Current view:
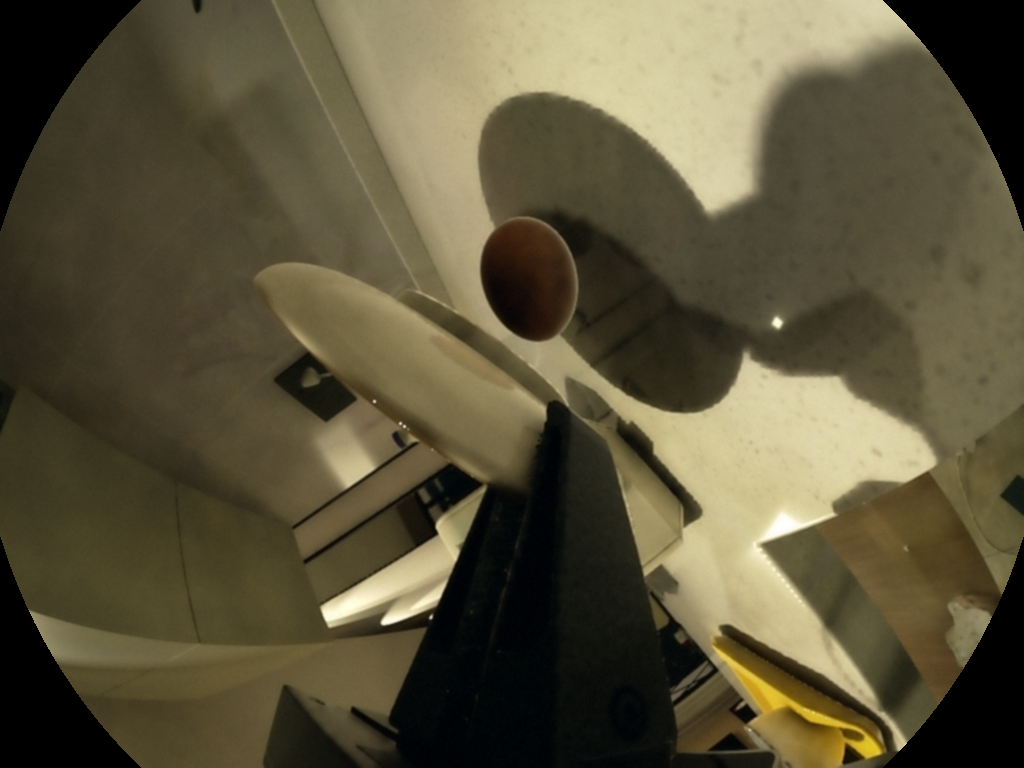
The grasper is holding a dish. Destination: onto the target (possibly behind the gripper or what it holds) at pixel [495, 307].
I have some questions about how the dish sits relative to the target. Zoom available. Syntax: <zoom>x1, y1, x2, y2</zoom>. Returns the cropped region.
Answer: <zoom>300, 190, 620, 510</zoom>
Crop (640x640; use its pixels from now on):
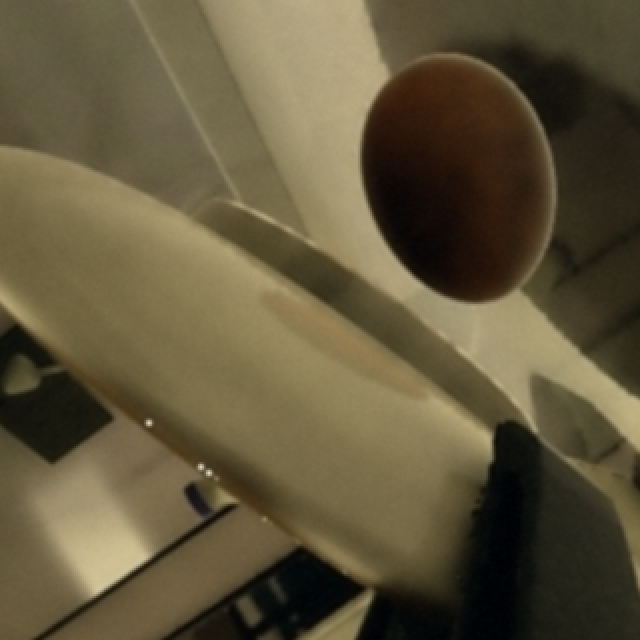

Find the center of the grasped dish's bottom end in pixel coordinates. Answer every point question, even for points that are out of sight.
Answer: (372, 327)

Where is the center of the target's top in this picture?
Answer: (390, 234)

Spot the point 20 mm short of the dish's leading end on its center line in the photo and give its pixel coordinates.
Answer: (316, 403)

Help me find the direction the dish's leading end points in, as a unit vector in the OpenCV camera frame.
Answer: [0.58, -0.81, 0.12]

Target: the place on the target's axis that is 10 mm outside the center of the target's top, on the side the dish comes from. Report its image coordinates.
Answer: (352, 258)

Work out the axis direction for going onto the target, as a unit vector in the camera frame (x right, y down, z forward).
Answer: [0.82, -0.56, 0.14]

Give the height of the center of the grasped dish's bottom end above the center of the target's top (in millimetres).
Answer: 15

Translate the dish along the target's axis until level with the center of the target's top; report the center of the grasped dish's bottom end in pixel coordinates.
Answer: (428, 290)

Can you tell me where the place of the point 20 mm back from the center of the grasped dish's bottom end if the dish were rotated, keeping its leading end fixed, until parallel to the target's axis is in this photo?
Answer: (294, 380)

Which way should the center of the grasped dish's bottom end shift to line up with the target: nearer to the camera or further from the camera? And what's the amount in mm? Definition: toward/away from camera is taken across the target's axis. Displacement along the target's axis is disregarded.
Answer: 2 mm further

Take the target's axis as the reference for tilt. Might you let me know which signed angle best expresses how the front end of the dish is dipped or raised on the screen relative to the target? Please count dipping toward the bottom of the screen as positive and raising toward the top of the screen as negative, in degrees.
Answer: -20°

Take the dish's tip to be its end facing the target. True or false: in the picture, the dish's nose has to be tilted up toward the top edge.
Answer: False

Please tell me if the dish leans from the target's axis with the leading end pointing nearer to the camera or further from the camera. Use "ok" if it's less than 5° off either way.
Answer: ok
